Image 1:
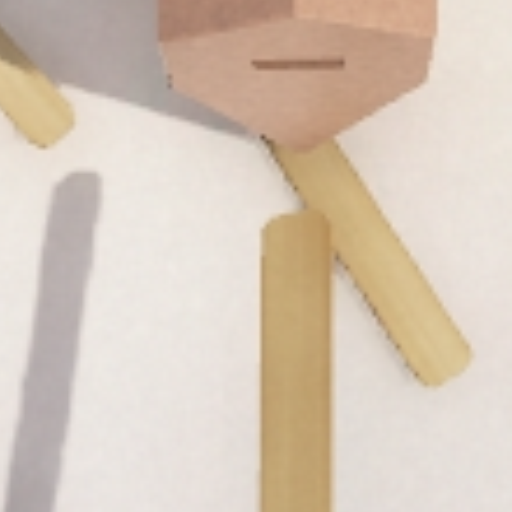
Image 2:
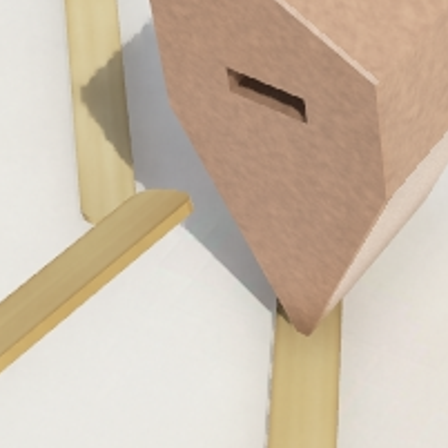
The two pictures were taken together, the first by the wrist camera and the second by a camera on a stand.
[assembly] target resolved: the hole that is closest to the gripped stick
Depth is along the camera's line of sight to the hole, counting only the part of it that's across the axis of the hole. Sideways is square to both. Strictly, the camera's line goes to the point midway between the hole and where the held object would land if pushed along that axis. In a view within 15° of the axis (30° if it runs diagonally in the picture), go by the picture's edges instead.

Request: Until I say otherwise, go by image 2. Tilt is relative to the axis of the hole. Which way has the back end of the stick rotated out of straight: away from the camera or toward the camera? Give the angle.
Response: Toward the camera, 8°
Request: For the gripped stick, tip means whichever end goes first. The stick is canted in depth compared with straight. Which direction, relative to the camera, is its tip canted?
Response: Away from the camera
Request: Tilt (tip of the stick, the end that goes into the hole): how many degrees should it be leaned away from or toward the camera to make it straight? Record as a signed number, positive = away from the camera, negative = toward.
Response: -8°
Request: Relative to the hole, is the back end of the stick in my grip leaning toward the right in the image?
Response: No
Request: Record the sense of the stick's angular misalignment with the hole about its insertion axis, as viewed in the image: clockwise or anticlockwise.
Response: anticlockwise
